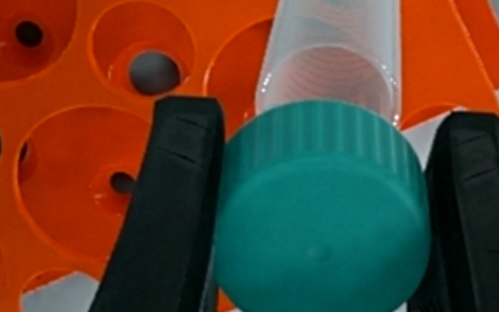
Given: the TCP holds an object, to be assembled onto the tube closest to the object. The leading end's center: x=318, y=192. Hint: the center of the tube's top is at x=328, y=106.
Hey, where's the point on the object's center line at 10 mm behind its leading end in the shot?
x=319, y=249
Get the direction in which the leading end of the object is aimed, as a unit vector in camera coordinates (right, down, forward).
[-0.08, -0.54, 0.84]
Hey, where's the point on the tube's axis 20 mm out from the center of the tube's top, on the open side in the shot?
x=318, y=183
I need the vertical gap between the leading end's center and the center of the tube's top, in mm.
21 mm
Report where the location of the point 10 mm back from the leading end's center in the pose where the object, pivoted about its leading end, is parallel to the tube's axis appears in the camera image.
x=312, y=240
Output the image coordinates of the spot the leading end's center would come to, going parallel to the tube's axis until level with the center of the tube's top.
x=329, y=109
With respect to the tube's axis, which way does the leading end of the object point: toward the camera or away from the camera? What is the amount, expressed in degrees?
Toward, 5°
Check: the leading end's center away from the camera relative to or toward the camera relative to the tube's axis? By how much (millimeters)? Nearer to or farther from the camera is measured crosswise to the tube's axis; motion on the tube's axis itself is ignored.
0 mm
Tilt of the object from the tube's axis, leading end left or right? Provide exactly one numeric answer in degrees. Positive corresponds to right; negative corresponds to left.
-5
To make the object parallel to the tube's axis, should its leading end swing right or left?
Right
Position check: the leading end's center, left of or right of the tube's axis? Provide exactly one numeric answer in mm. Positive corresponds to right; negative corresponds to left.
0
